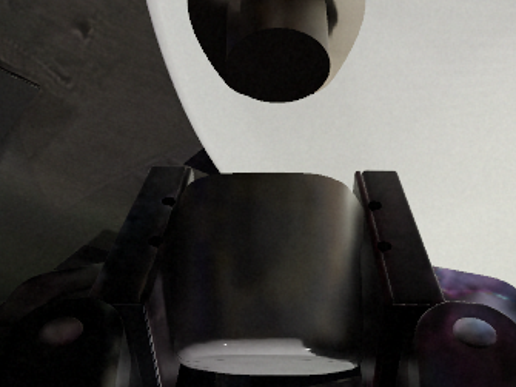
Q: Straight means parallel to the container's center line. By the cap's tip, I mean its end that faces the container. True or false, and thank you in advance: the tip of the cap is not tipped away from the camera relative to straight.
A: True
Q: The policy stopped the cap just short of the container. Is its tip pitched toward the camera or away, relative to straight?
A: Its tip is pitched toward the camera.
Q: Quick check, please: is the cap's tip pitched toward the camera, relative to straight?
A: Yes
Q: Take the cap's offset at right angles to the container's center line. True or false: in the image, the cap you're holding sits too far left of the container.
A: True
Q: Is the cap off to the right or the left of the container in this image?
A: The left
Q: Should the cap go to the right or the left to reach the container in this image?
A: The right
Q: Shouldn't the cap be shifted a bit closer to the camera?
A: Yes
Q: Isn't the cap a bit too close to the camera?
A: No
